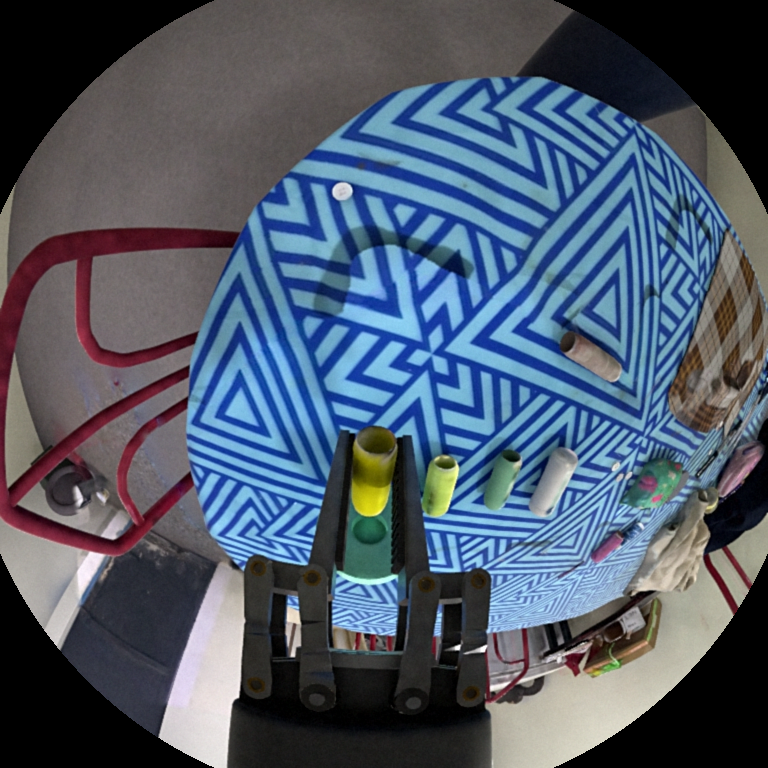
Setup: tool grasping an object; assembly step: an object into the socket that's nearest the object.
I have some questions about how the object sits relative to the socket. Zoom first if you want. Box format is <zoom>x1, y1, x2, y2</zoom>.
<zoom>280, 420, 450, 590</zoom>
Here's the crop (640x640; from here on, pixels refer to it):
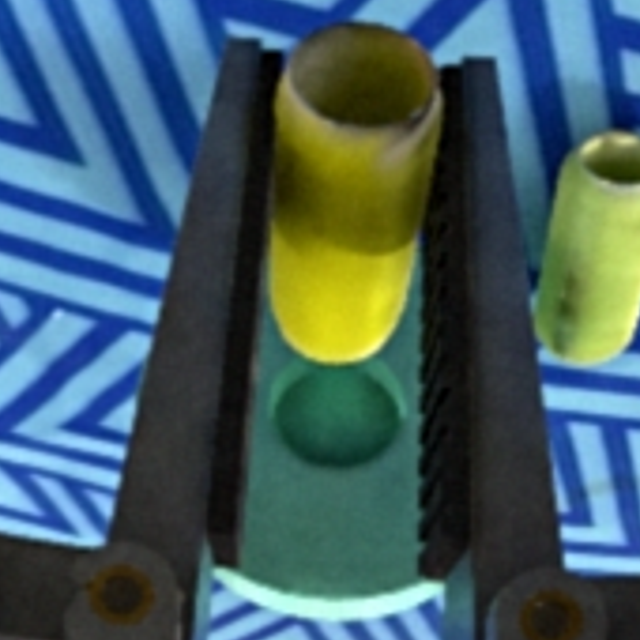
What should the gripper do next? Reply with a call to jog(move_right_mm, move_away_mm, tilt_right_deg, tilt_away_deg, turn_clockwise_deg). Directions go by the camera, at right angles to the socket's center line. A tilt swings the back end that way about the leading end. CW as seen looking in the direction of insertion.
jog(0.2, -3.2, -3, -5, 0)
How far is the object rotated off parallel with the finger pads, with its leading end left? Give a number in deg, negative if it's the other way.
0
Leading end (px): (335, 313)
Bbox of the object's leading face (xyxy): [277, 265, 391, 362]
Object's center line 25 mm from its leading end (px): (345, 226)
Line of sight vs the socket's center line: 20°
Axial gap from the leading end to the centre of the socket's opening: 35.3 mm
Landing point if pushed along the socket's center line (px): (335, 391)
